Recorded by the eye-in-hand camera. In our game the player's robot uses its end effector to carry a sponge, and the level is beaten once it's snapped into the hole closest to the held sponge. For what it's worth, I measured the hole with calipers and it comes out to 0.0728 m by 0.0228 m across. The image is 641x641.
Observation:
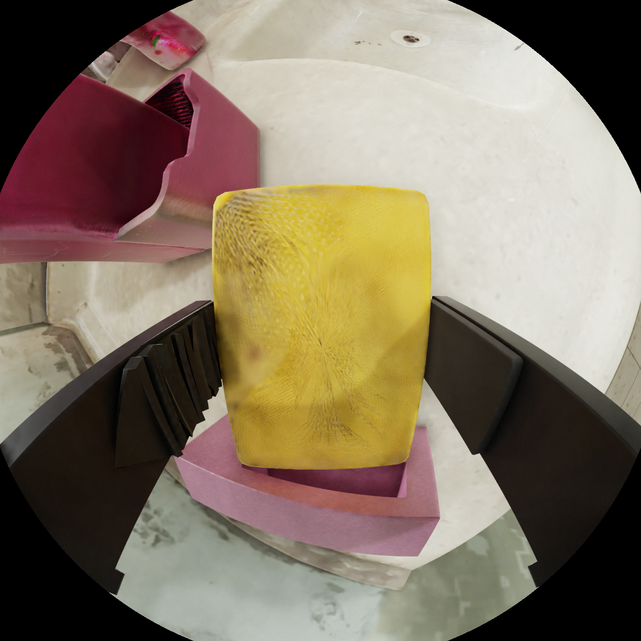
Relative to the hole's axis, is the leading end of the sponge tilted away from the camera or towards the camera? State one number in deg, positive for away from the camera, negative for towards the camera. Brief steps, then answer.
If it were straight, the sponge would be seen about 49° from end-on
It's seen about 48° from end-on
Its tail end leans 49 - 48 = 1° towards the camera, so its leading end points away from the camera
Answer: +1

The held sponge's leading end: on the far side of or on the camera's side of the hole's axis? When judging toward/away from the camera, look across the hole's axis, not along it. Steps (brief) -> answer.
Leading end at [323, 454], hole at [323, 469]
Gap along the axis ≈ 5.4 mm
Pushed straight in, it lands at [323, 462]
Its miss has a component of 7.1 px away from the camera
Scale that way ≈ 1.45 px/mm
Offset = 7.1 / 1.45 = 4.9 mm
Answer: far side

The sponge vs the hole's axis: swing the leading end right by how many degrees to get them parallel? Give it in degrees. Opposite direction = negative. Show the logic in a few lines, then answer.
Leading end at [323, 454]
50 mm back along its center line: [322, 349]
If it were straight, that would be at [322, 348]
The difference has a component of 0.7 px right
At about 2.74 px/mm, that's 0.7 / 2.74 = 0.3 mm
Its tail end leans asin(0.3 / 50) = 0° that way
Answer: 0

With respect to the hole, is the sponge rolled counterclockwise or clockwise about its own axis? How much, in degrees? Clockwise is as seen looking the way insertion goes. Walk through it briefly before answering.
Across its leading end, its midline runs from [247, 451] to [399, 448]
Matched to the hole, that would run from [255, 438] to [402, 462]
So it's rolled about 16° counterclockwise
Answer: 16 degrees counterclockwise

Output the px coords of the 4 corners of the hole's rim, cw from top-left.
[262, 440], [406, 461], [406, 497], [239, 466]

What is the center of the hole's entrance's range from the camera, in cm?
11.2 cm

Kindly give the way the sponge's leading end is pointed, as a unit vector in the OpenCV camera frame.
[0.01, 0.98, 0.17]

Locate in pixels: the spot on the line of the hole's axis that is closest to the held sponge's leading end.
[323, 461]

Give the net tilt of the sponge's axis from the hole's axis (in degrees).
1
